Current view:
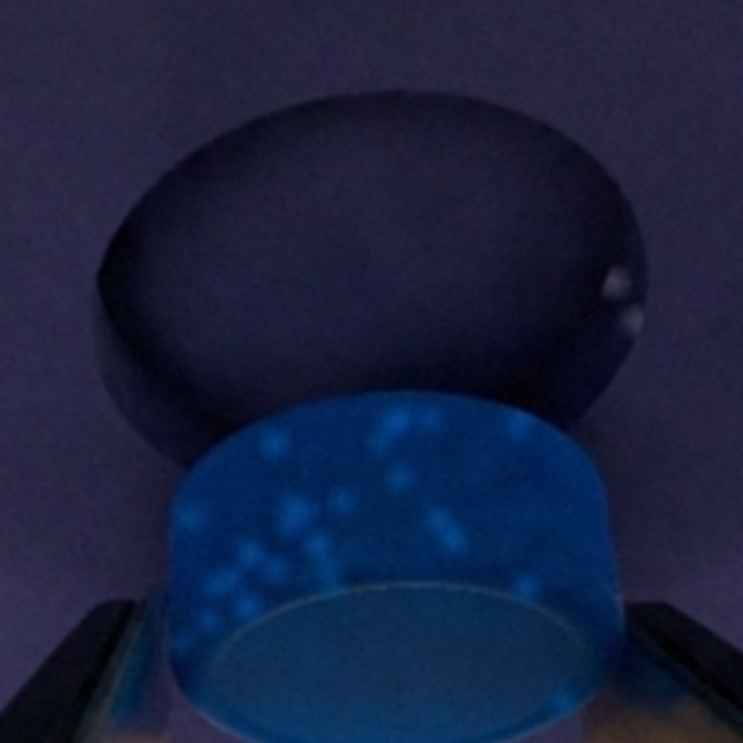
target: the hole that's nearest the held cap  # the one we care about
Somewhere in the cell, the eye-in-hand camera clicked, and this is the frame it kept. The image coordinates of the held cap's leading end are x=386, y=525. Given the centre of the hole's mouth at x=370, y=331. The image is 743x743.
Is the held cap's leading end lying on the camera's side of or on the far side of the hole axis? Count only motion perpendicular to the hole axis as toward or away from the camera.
Far side
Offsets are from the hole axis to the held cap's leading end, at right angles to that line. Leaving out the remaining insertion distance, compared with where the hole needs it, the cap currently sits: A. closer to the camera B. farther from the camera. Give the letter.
B
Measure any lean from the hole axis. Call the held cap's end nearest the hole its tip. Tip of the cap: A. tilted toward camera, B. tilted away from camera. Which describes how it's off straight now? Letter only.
A
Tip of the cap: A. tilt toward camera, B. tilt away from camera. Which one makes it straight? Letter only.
B
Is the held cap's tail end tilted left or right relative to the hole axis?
Left
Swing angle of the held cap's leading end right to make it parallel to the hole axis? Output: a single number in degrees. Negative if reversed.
-4
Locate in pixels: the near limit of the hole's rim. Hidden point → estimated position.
x=335, y=95
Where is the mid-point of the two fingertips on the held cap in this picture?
x=388, y=582
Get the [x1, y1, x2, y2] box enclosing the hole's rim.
[91, 90, 647, 506]
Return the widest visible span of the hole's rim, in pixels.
562
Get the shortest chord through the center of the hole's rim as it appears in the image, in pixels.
409
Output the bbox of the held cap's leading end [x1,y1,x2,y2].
[170, 390, 603, 628]
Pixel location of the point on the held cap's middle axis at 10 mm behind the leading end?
x=395, y=651
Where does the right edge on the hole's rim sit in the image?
x=648, y=286
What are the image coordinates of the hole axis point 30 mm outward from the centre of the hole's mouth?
x=435, y=737
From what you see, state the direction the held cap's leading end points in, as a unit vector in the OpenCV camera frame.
[-0.02, -0.81, 0.59]
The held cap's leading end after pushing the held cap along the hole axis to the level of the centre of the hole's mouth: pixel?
x=377, y=466
